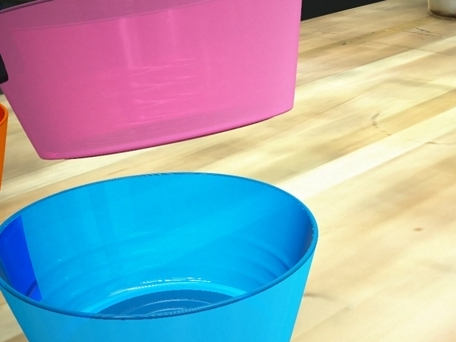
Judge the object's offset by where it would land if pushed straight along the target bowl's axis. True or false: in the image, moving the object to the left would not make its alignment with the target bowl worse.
True

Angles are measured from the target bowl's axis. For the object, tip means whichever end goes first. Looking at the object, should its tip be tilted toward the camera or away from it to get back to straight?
away

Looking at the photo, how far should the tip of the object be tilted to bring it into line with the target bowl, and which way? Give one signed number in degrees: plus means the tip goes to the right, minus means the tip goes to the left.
-7°

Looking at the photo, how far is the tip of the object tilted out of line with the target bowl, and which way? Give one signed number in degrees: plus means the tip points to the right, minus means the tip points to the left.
7°

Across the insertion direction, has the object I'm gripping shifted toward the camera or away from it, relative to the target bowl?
It has shifted away from the camera.

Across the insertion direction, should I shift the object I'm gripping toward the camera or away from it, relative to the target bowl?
I should shift it toward the camera.

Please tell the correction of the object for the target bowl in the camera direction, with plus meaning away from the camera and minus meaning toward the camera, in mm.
-16.7 mm
